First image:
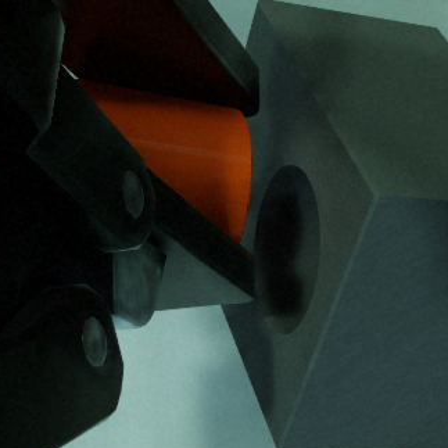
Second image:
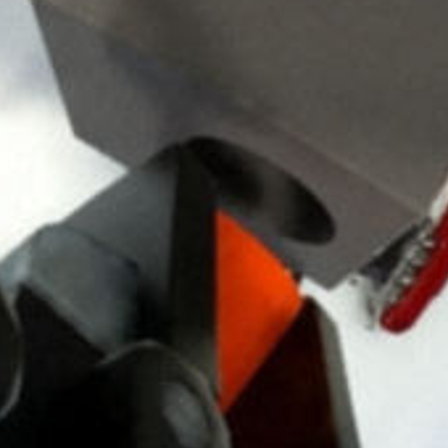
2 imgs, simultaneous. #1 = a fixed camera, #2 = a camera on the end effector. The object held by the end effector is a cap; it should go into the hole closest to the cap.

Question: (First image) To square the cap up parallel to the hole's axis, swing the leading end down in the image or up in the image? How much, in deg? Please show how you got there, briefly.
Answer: Leading end at (222, 198)
10 mm back along its center line: (159, 187)
If it were straight, that would be at (160, 192)
The difference has a component of 5.2 px up in the image
At about 6.72 px/mm, that's 5.2 / 6.72 = 0.8 mm
Its tail end leans asin(0.8 / 10) = 5° that way, so its leading end points down in the image
So: 5° up
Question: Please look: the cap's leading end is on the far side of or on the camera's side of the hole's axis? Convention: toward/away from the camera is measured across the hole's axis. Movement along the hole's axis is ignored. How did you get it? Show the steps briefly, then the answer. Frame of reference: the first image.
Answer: The first image: leading end at (222, 198), hole at (284, 250)
The second image: leading end at (221, 250), hole at (257, 193)
Let g be the gap along the axis, d the offset away from the first image's camera, and s the offset downward in the first image
s ≈ -7.6 mm
In the first image it looks 10.0 mm out along the axis: 0.92 g + 0.39 d + 0.01 s = 10.0
In the second image it looks 0.0 mm across the axis (right is positive): -0.79 d + 0.61 s = 0.0
Solving: g = 13.4 mm, d = -5.9 mm
So: Camera's side
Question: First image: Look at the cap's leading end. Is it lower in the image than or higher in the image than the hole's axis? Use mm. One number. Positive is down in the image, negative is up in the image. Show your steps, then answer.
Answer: Leading end at (222, 198), hole at (284, 250)
Gap along the axis ≈ 13.5 mm
Pushed straight in, it lands at (301, 204)
Its miss has a component of 47.3 px up in the image
Scale that way ≈ 6.19 px/mm
Offset = 47.3 / 6.19 = 7.6 mm
So: -7.6
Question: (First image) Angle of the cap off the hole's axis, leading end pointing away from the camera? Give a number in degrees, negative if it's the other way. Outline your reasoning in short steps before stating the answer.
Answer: If it were straight, the cap would be seen about 70° from end-on
It's seen about 73° from end-on
Its tail end leans 73 - 70 = 3° away from the camera, so its leading end points towards the camera
So: -3
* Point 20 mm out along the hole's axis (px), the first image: (168, 243)
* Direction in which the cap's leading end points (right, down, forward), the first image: [0.92, 0.08, 0.39]
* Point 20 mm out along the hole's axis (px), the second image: (190, 299)
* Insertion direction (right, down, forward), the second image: [0.54, -0.81, 0.21]
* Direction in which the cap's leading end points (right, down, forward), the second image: [0.61, -0.76, 0.24]
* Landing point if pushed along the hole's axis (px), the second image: (270, 174)
